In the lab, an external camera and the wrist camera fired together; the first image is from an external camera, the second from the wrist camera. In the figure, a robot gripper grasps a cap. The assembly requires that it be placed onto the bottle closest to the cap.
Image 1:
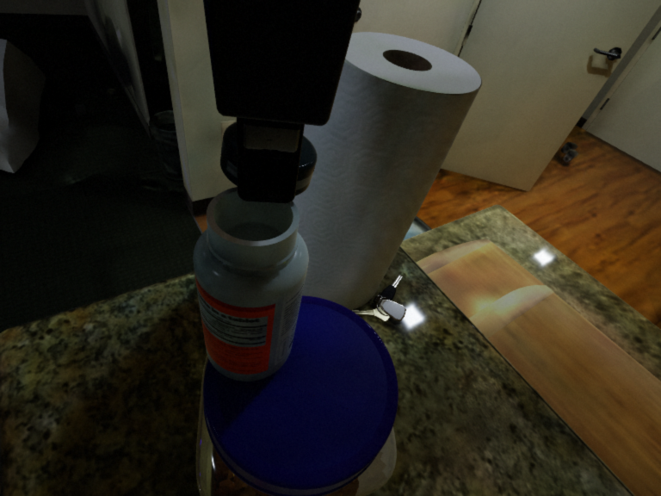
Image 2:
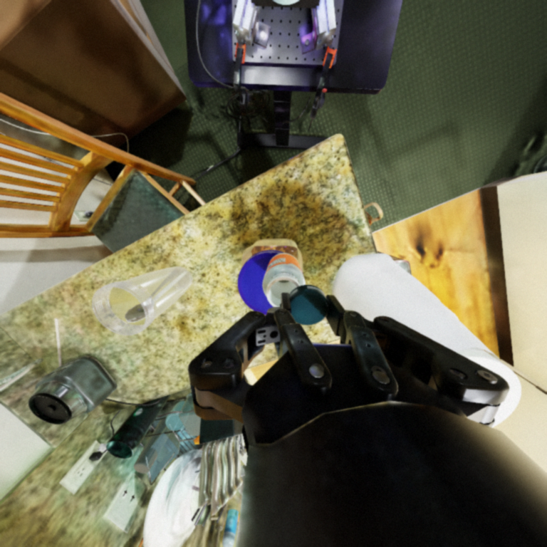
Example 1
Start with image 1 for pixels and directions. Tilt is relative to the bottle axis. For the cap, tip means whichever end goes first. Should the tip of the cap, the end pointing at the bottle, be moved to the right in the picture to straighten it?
Yes
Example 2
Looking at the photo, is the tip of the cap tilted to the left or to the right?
To the left.
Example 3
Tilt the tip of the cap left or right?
Right
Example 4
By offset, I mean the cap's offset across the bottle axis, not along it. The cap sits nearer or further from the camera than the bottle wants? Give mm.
Further, 23 mm.
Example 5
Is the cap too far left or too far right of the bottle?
right
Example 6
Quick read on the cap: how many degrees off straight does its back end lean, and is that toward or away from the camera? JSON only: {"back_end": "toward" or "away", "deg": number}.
{"back_end": "away", "deg": 1.5}
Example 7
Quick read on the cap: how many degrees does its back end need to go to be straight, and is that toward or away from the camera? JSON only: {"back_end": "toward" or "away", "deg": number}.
{"back_end": "toward", "deg": 1.5}
